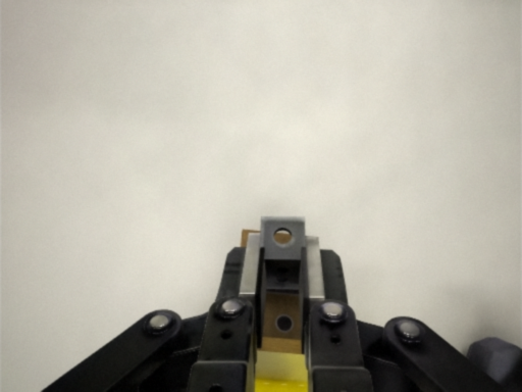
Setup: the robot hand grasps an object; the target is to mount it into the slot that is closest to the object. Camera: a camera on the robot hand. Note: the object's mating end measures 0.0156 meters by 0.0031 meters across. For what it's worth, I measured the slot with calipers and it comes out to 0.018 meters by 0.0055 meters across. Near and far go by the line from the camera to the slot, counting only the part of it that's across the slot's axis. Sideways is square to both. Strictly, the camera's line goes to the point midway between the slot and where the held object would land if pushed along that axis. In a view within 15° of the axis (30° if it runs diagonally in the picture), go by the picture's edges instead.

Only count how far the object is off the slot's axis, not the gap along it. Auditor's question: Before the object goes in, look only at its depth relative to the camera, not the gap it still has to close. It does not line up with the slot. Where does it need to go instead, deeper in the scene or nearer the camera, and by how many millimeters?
Deeper in the scene, 1.3 mm
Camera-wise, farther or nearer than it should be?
Nearer
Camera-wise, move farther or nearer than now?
Farther
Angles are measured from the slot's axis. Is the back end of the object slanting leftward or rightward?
It slants leftward.
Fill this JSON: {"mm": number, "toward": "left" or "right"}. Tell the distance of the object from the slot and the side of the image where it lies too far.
{"mm": 1.2, "toward": "left"}
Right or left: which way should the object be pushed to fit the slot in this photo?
It should be pushed to the right.
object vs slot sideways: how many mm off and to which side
1.2 mm, left
